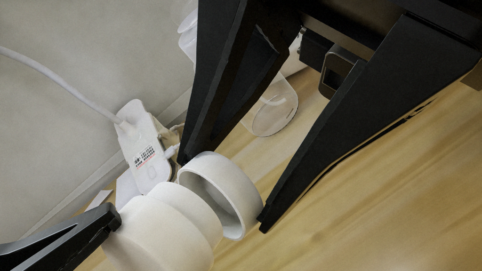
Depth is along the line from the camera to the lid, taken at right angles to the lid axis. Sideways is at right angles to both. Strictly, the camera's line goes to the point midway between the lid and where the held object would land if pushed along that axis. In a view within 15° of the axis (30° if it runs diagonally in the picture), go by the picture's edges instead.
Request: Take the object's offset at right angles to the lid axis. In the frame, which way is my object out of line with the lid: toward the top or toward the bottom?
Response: top

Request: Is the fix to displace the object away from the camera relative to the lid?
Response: Yes

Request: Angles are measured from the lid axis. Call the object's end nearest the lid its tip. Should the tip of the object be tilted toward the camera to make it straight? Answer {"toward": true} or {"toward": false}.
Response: {"toward": true}

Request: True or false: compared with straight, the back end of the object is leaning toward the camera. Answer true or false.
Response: true

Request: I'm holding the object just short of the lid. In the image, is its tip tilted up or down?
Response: Up

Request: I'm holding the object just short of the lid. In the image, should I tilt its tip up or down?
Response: Down
